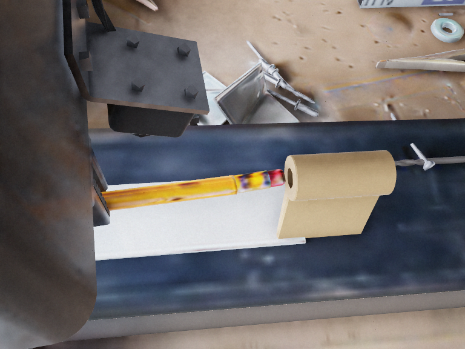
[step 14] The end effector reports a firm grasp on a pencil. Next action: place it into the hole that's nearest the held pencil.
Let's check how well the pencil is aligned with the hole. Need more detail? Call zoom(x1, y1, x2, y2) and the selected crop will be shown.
zoom(230, 120, 330, 220)
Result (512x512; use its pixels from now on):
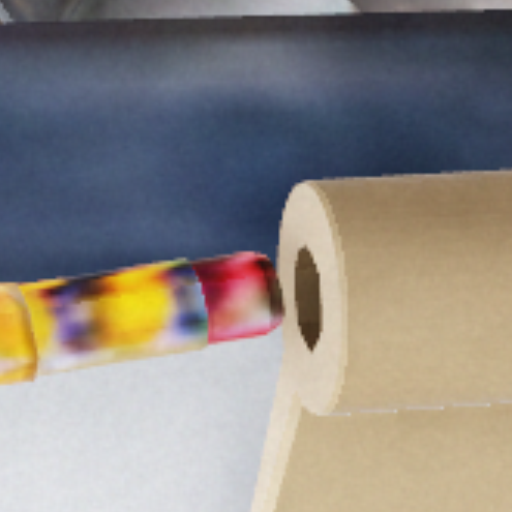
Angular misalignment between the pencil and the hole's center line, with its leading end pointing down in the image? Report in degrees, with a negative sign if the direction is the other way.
-5
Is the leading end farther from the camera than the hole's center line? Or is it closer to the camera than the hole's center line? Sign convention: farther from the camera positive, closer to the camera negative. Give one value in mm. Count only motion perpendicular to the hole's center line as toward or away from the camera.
0.5
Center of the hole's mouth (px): (308, 298)
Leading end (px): (275, 291)
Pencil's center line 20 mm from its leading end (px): (54, 323)
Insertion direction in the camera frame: [0.99, -0.06, 0.15]
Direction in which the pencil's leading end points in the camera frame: [0.98, -0.14, 0.15]
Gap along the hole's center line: 2.8 mm
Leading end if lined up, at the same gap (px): (276, 300)
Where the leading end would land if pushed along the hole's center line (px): (306, 290)
